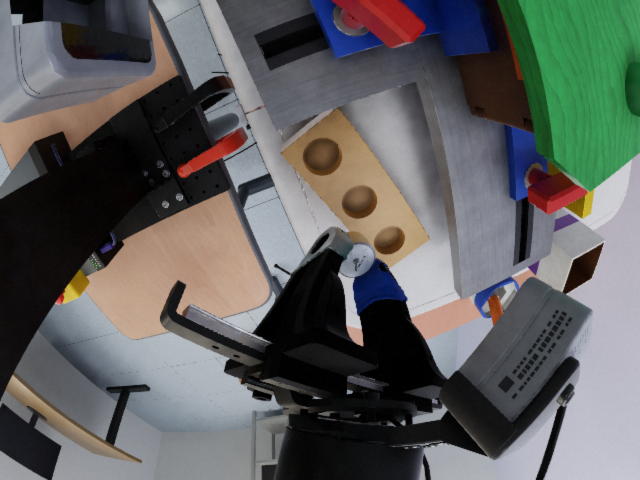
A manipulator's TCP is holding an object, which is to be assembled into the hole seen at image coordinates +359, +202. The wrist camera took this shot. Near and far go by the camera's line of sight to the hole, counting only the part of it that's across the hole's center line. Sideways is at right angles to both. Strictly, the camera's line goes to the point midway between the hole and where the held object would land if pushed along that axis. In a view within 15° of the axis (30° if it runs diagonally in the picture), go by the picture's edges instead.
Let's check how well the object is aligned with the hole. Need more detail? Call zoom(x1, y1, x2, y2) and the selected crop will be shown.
zoom(260, 140, 420, 300)
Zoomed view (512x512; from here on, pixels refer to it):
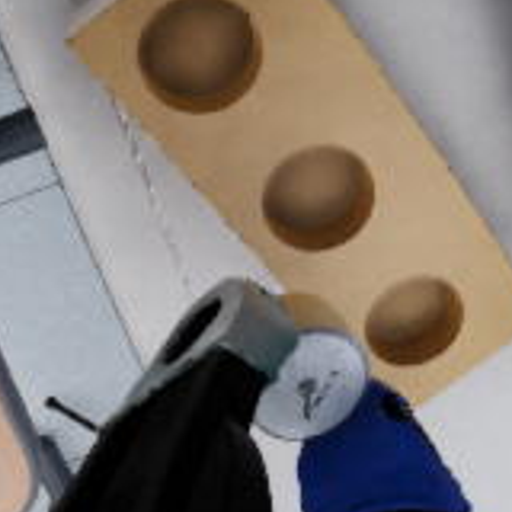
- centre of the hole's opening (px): (319, 199)
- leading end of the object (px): (286, 347)
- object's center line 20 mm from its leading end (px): (317, 402)
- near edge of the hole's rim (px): (297, 150)
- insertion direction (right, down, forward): [-0.10, -0.50, 0.86]
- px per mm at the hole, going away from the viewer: 4.1
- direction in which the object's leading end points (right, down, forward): [-0.19, -0.46, 0.87]
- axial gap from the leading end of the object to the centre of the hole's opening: 33.1 mm
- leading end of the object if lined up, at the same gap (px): (358, 267)
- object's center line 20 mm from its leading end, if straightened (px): (306, 407)
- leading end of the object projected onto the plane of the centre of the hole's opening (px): (258, 269)
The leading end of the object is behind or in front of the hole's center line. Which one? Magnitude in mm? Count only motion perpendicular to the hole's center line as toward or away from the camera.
behind, 9.8 mm
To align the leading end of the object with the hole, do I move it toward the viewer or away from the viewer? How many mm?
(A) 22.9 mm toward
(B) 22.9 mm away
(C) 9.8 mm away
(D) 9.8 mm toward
D
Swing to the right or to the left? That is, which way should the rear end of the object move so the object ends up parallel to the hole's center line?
left
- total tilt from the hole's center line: 6 degrees
